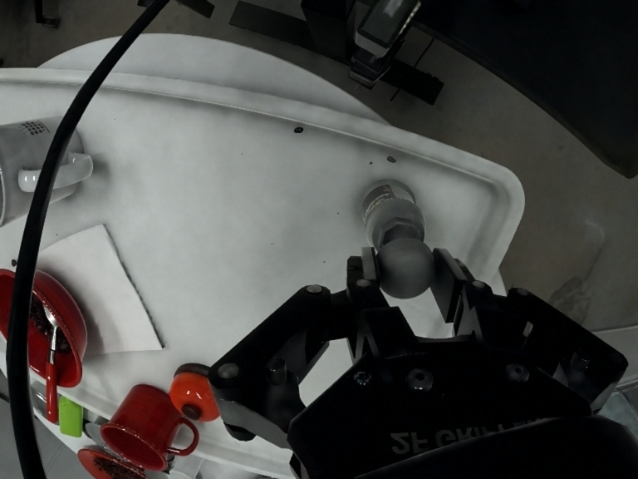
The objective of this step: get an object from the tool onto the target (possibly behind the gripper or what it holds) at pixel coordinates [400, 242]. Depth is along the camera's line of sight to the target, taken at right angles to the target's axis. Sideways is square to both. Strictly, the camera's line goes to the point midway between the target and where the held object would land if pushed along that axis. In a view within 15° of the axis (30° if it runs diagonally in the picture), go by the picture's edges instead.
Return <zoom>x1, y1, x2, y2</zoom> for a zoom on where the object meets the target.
<zoom>360, 200, 490, 330</zoom>
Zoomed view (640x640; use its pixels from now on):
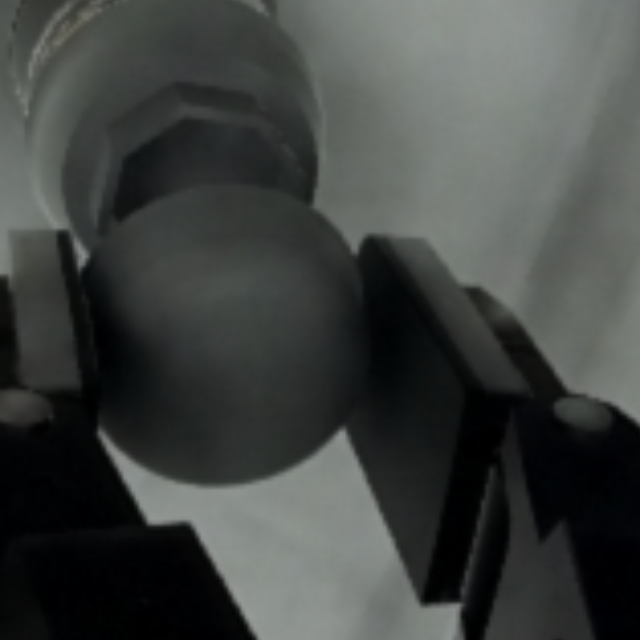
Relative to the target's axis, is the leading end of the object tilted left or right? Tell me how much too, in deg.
right, 2°
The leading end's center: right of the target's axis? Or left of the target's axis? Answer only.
left
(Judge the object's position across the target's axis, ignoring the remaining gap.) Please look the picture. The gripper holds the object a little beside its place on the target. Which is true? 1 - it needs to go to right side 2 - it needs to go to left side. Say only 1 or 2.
1
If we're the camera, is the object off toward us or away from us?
away from us
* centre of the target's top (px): (202, 206)
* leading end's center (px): (216, 318)
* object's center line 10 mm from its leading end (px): (231, 374)
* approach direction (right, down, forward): [0.08, -0.38, 0.92]
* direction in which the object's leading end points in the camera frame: [0.07, -0.48, 0.88]
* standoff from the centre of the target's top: 22 mm
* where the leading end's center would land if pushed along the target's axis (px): (187, 233)
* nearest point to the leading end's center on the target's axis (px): (233, 288)
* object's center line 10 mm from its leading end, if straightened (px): (232, 364)
